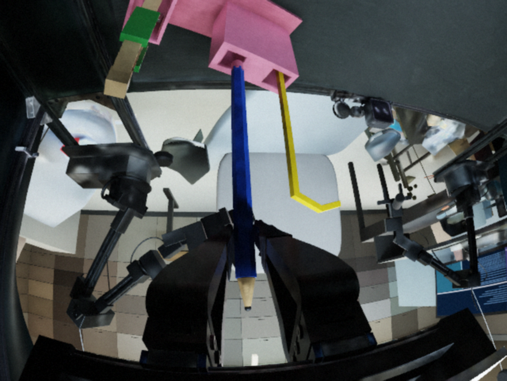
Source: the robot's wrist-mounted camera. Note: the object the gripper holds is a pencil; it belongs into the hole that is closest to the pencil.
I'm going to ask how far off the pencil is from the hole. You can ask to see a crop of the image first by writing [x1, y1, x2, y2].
[180, 30, 280, 130]
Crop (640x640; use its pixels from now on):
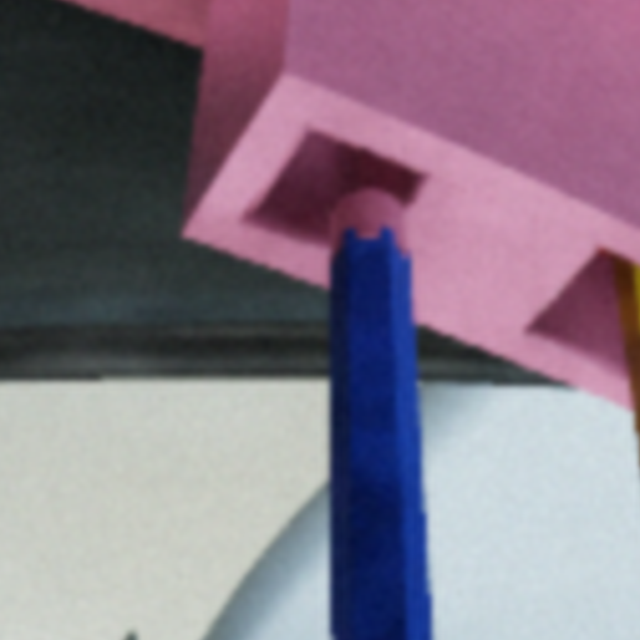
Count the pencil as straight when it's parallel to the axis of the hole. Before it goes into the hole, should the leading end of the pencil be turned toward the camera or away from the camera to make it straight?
toward
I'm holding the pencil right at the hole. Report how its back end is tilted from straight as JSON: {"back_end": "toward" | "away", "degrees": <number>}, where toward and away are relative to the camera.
{"back_end": "toward", "degrees": 5}
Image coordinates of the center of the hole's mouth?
(334, 197)
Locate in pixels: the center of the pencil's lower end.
(368, 215)
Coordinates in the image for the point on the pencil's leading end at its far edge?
(367, 244)
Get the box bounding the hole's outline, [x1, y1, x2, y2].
[242, 126, 428, 264]
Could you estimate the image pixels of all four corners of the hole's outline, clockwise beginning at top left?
(304, 126), (428, 176), (361, 264), (242, 219)
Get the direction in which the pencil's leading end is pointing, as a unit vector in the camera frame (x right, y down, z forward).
[-0.06, -0.89, 0.45]
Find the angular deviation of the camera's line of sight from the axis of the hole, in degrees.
39
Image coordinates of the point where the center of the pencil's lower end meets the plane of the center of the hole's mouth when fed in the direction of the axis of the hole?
(368, 195)
